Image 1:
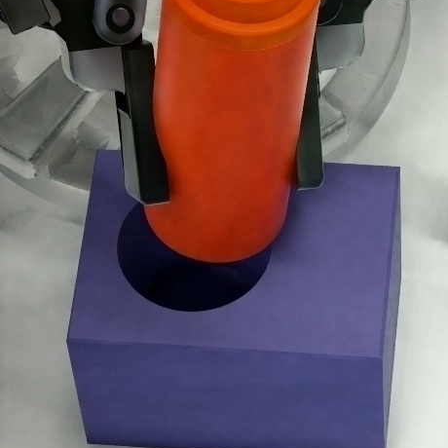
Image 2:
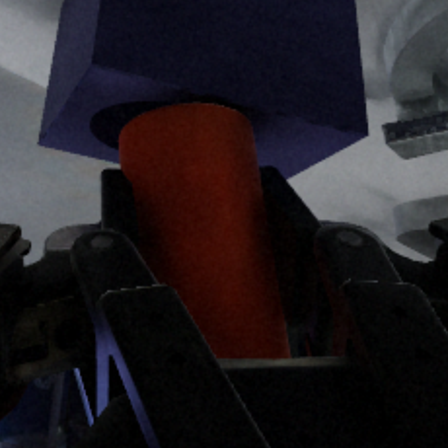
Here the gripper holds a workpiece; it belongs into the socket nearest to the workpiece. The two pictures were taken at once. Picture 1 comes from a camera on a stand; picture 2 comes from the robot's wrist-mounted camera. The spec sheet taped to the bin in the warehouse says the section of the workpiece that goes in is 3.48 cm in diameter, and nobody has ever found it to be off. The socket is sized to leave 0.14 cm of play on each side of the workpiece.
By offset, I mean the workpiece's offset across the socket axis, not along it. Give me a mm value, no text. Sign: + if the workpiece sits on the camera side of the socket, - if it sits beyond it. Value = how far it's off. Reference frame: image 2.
7

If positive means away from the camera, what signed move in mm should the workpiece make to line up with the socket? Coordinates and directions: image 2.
+7 mm

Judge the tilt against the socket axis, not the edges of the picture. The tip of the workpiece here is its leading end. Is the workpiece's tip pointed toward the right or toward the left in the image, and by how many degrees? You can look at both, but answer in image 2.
Toward the left, 8°

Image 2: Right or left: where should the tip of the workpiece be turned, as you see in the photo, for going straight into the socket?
right

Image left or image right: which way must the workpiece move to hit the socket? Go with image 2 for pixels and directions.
Image left

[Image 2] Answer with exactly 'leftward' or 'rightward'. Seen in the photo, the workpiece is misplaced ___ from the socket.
rightward

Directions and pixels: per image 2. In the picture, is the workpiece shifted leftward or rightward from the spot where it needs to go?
It's shifted rightward.
